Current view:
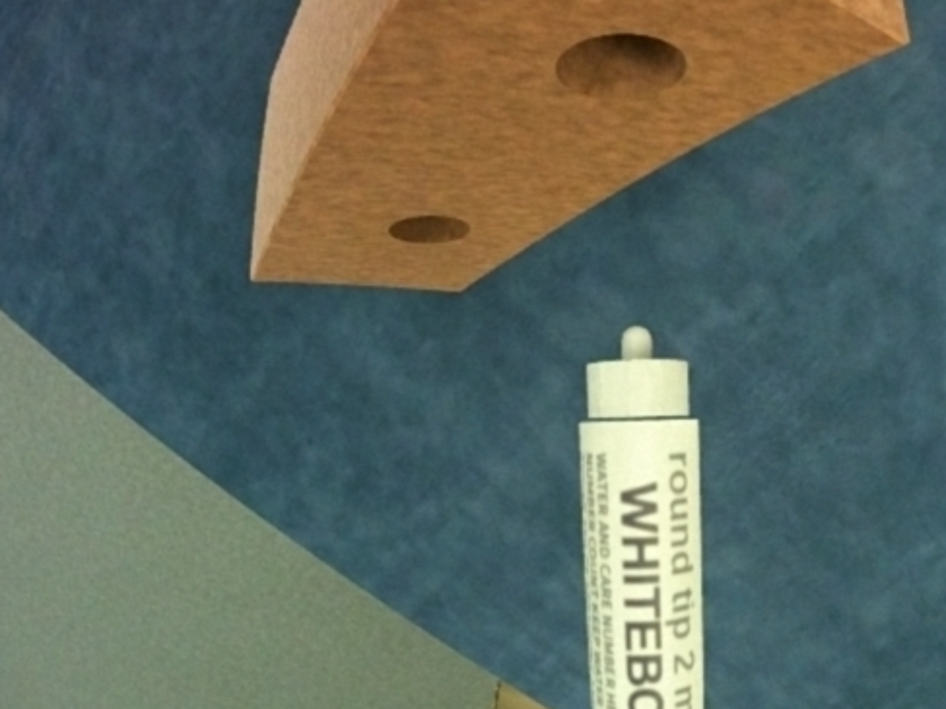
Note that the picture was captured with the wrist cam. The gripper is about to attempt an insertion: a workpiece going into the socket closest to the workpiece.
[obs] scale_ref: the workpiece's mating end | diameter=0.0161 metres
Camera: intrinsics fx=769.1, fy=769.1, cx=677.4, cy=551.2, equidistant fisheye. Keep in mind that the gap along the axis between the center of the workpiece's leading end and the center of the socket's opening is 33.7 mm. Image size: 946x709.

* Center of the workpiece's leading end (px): (636, 325)
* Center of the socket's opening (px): (621, 68)
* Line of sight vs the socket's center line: 58°
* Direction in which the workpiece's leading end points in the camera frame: [-0.02, -0.98, -0.18]
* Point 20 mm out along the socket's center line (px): (623, 201)
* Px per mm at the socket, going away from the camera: 3.8
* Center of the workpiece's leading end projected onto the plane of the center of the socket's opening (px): (630, 107)
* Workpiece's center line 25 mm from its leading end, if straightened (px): (642, 510)
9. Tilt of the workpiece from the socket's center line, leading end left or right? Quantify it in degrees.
0°
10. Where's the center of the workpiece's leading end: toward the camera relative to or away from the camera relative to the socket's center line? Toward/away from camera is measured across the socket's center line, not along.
Away
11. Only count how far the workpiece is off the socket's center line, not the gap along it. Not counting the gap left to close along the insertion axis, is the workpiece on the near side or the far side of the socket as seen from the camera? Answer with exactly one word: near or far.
far
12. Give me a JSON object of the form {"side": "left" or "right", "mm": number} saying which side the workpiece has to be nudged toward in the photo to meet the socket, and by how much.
{"side": "left", "mm": 1.2}
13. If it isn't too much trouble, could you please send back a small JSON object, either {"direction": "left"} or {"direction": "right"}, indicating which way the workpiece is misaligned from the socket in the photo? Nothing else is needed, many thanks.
{"direction": "right"}
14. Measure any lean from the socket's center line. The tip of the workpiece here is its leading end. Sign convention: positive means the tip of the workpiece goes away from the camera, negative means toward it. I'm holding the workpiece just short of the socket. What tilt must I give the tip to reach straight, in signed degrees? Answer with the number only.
6
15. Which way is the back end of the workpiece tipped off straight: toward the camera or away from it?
The back end is tipped away from the camera.
